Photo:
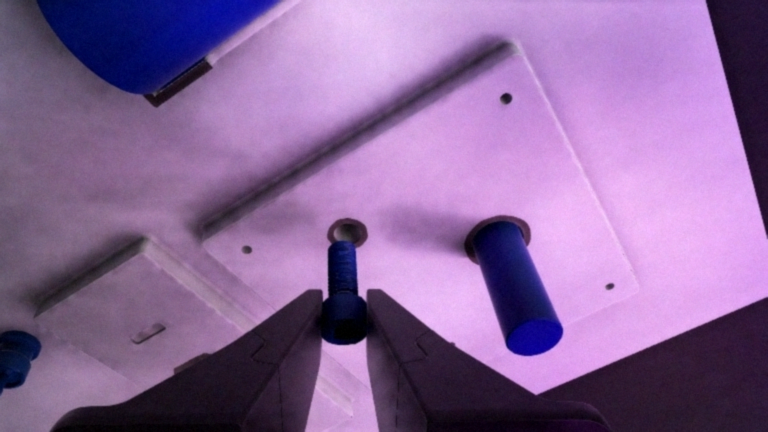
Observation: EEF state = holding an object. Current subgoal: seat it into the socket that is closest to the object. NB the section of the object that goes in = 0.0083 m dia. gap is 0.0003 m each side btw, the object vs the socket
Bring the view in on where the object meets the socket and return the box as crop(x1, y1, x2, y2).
crop(230, 180, 430, 380)
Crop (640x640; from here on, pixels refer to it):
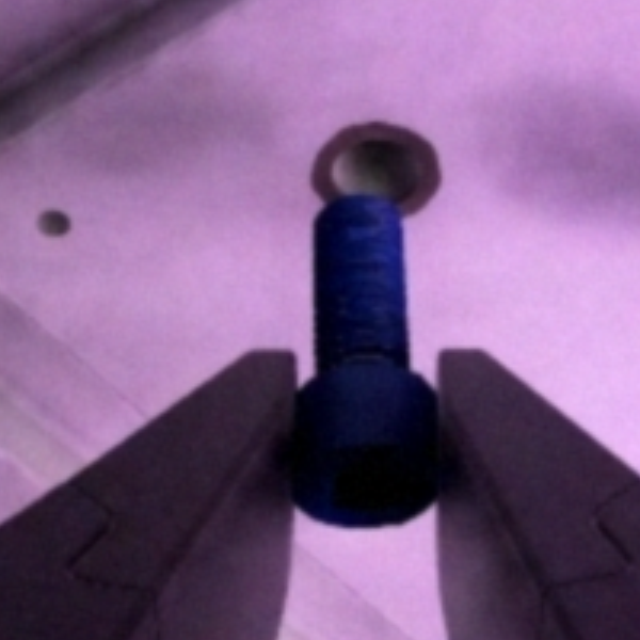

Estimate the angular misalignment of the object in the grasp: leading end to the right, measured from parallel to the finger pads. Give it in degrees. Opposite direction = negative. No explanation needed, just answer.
-3

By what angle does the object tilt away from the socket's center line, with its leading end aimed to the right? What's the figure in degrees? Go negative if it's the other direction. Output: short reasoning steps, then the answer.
Leading end at (357, 223)
20 mm back along its center line: (364, 406)
If it were straight, that would be at (367, 384)
The difference has a component of 5.0 px to the left
At about 12.14 px/mm, that's 5.0 / 12.14 = 0.4 mm
Its rear end leans asin(0.4 / 20) = 1° that way, so its leading end points to the right
So: 1

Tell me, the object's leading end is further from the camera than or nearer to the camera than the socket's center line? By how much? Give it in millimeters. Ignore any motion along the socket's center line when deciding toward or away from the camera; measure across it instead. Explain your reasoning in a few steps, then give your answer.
Leading end at (357, 223), socket at (376, 174)
Gap along the axis ≈ 12.7 mm
Pushed straight in, it lands at (352, 135)
Its miss has a component of 40.8 px nearer to the camera
Scale that way ≈ 7.98 px/mm
Offset = 40.8 / 7.98 = 5.1 mm
So: 5.1 mm nearer

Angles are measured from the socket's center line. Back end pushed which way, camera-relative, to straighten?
Toward the camera.

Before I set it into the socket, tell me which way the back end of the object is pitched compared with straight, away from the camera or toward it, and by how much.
Away from the camera by 8°

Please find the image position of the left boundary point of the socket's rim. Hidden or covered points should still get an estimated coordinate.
(331, 177)

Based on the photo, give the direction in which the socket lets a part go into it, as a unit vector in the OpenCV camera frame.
[-0.10, -0.62, 0.78]

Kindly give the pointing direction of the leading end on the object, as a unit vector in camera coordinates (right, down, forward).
[-0.08, -0.72, 0.69]

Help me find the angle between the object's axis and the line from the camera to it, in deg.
50
